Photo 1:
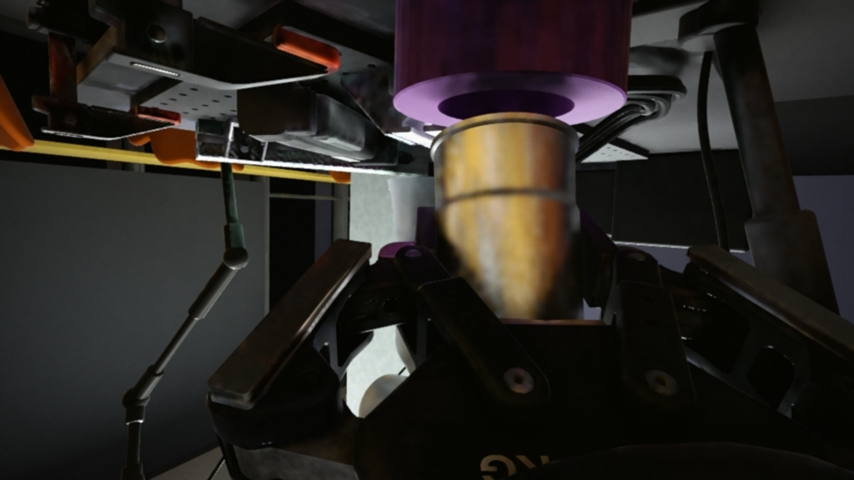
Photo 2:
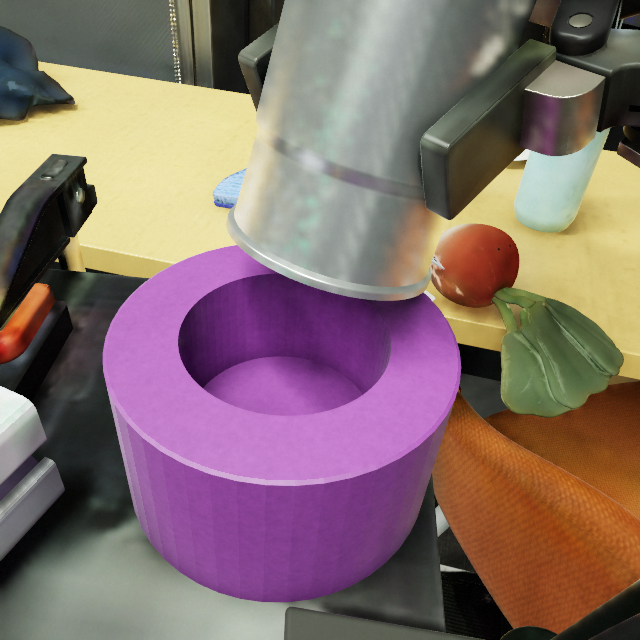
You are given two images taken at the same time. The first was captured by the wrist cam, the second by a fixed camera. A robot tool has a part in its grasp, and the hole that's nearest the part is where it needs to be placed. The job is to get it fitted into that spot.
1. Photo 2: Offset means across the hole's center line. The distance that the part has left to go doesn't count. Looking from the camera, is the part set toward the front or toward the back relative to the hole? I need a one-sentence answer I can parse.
It is set toward the back.

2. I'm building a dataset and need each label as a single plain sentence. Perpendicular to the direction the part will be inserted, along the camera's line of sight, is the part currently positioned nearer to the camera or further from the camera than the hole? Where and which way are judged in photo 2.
It is positioned further from the camera.

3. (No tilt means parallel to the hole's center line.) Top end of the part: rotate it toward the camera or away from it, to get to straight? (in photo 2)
Toward

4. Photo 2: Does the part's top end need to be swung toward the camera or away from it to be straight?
The top end needs to be swung toward the camera.

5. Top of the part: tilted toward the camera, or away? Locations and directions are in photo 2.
Away

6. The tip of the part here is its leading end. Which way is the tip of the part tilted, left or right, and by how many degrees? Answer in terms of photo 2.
Left, 12.0 degrees

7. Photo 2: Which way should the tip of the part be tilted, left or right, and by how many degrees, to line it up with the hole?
Right, 12.0 degrees

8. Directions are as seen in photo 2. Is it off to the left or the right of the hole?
right

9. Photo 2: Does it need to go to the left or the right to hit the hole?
left

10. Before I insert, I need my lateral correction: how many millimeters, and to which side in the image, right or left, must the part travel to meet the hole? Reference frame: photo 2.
10 mm, left
